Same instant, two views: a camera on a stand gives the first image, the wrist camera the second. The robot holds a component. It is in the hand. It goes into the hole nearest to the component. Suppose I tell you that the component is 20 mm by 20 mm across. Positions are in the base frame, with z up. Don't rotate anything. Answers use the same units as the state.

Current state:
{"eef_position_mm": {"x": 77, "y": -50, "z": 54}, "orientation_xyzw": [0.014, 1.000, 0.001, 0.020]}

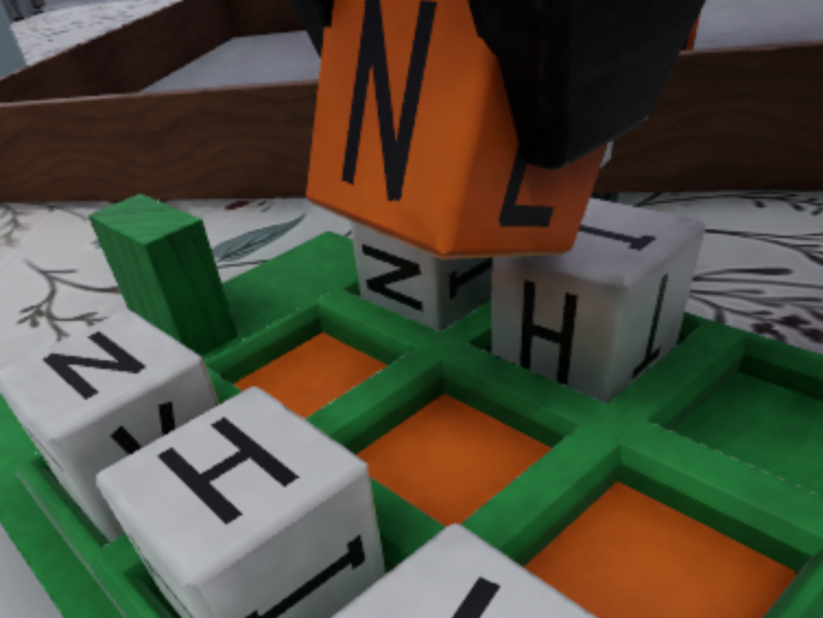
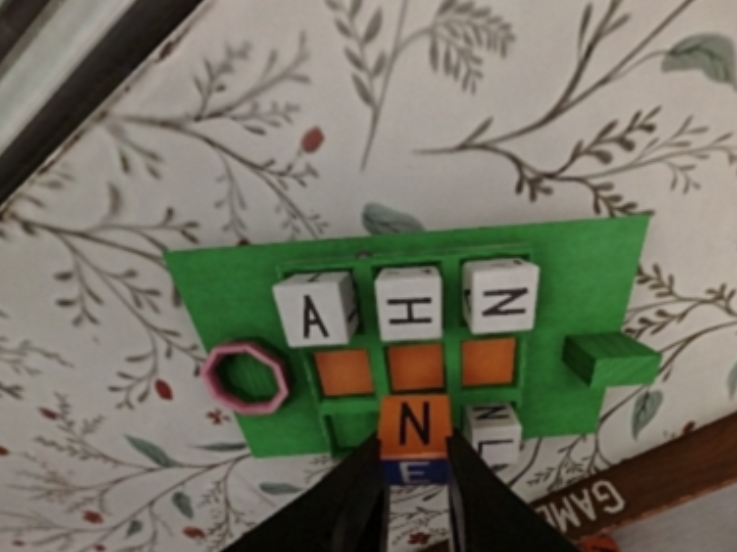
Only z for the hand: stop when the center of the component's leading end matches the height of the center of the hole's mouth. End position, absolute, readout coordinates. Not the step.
{"x": 77, "y": -50, "z": 28}
